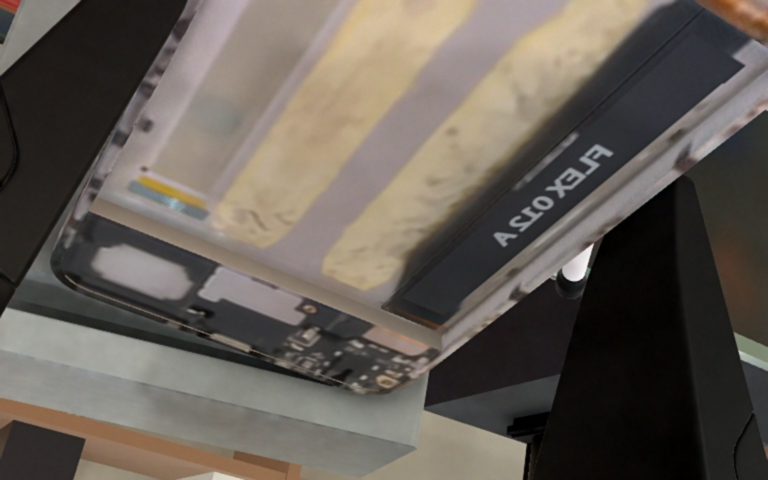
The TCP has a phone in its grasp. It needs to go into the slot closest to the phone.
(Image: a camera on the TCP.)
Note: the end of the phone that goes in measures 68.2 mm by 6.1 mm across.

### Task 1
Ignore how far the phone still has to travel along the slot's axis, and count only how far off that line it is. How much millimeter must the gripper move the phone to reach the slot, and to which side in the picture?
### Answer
8.6 mm to the left
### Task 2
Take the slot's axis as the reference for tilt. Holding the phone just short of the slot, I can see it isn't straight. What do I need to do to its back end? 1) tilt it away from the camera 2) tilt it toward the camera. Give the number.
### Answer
2
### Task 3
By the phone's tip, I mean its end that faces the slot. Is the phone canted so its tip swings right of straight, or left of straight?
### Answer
Left
